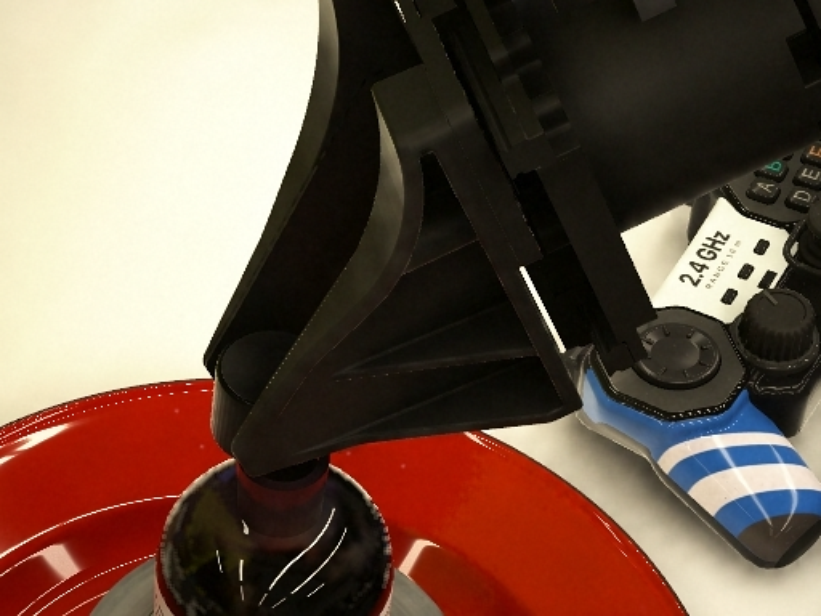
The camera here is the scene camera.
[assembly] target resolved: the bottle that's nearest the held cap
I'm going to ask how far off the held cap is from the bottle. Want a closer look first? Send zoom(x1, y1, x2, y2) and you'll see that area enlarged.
zoom(190, 280, 440, 530)
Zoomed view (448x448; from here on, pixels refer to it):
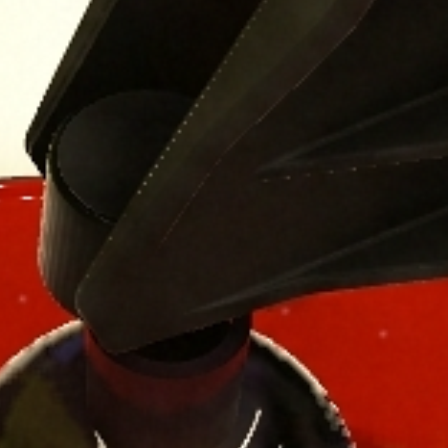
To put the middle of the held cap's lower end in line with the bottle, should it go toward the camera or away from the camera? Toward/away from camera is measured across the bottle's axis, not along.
toward
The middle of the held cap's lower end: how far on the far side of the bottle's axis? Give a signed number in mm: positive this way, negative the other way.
+5.9
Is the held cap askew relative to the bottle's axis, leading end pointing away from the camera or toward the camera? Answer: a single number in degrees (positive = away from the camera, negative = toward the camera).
0
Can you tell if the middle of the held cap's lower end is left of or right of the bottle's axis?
left
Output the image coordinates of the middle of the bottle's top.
(169, 314)
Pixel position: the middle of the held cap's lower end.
(138, 263)
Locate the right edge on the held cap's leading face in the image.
(240, 270)
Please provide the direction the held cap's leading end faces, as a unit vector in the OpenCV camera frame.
[-0.09, 0.71, 0.70]
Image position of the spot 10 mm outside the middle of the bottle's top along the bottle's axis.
(172, 263)
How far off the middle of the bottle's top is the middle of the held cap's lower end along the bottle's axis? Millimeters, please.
3.1 mm
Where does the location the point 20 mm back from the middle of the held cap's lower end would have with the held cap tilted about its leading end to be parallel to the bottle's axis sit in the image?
(145, 158)
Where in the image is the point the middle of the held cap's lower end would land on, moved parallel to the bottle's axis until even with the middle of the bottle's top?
(137, 279)
